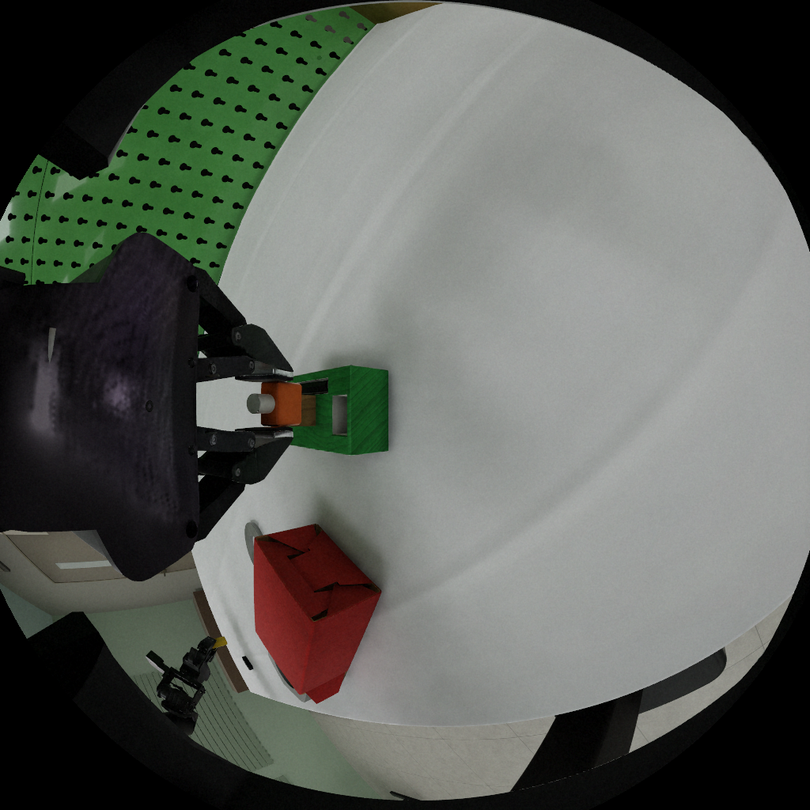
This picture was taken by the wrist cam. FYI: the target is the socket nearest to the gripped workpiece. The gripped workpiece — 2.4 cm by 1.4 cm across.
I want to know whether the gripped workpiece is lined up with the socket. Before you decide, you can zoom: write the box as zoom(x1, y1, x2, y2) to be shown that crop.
zoom(210, 300, 410, 500)
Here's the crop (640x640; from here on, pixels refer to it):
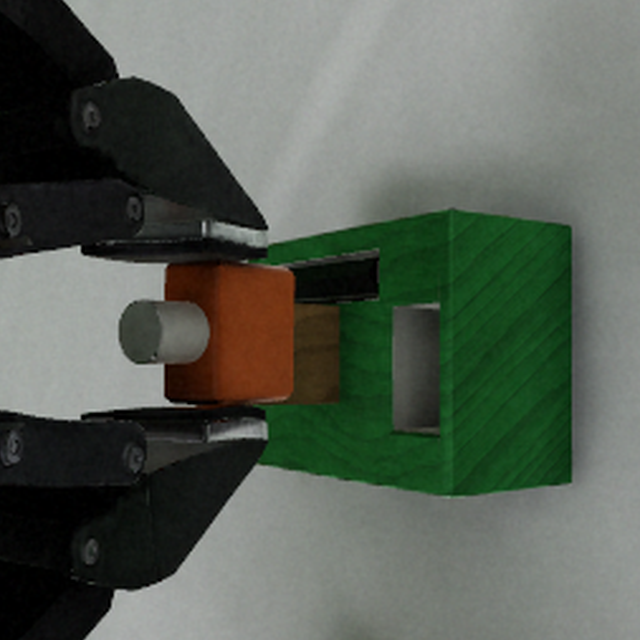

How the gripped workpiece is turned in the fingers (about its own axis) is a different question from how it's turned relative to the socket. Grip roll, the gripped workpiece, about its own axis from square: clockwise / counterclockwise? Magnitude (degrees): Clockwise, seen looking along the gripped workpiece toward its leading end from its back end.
Clockwise, 1°

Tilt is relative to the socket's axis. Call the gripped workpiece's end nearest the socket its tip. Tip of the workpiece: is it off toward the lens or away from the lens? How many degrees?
Away from the lens, 27°

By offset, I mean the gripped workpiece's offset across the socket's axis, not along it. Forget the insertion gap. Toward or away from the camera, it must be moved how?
Toward the camera

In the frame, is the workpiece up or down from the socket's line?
It's up from the line in the frame.

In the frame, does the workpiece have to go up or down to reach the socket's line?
It has to go down in the frame.

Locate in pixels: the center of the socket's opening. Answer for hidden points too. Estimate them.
[412, 368]

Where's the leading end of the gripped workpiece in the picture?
[268, 333]

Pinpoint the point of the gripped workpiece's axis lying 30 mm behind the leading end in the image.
[163, 332]

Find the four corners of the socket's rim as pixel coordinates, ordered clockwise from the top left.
[389, 304], [438, 301], [438, 436], [389, 431]

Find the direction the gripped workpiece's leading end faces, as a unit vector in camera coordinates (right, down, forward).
[0.24, 0.00, 0.97]

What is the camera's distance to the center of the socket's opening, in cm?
20.0 cm

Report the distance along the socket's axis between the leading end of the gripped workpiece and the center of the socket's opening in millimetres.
32 mm

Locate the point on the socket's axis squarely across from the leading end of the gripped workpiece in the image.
[273, 368]

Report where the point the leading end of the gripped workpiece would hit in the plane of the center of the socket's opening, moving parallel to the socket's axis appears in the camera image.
[406, 336]
